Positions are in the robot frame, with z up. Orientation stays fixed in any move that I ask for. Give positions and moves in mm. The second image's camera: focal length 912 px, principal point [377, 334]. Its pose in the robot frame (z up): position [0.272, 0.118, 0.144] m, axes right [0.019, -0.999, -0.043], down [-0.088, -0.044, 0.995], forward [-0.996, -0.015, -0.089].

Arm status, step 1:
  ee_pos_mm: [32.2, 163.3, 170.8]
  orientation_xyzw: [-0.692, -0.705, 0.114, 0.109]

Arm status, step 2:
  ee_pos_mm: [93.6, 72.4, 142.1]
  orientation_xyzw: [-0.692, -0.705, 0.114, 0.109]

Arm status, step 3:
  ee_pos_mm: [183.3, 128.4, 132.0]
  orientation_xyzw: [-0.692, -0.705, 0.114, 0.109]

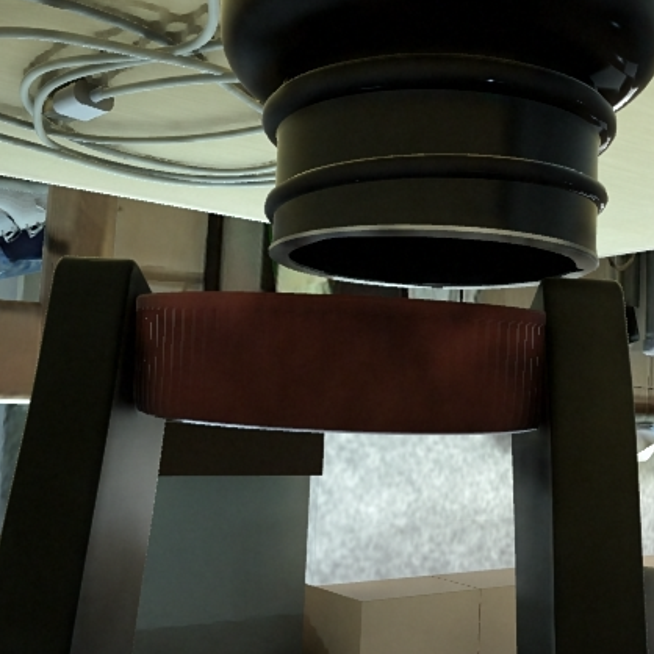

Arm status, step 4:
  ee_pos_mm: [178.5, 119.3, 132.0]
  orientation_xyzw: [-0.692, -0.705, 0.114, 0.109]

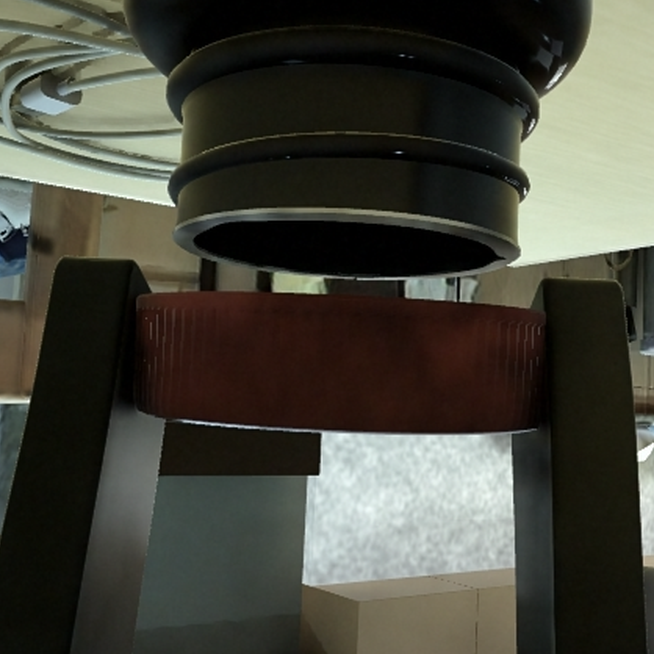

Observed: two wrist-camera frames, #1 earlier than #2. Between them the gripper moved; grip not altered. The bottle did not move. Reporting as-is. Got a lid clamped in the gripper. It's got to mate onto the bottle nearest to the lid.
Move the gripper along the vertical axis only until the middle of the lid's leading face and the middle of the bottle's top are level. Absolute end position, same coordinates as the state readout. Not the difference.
[178.5, 119.3, 126.4]
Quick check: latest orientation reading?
[-0.692, -0.705, 0.114, 0.109]
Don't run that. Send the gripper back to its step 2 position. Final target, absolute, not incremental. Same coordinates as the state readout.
[93.6, 72.4, 142.1]
